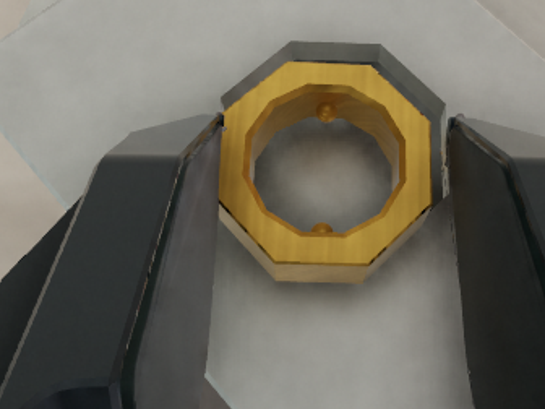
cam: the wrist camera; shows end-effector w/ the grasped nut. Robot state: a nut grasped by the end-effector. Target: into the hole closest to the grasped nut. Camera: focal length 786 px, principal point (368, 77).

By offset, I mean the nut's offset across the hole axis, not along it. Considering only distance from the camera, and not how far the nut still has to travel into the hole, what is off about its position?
It is too close to the camera
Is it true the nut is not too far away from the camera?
Yes
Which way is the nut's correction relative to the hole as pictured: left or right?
Right
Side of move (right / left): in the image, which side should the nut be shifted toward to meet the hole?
Right
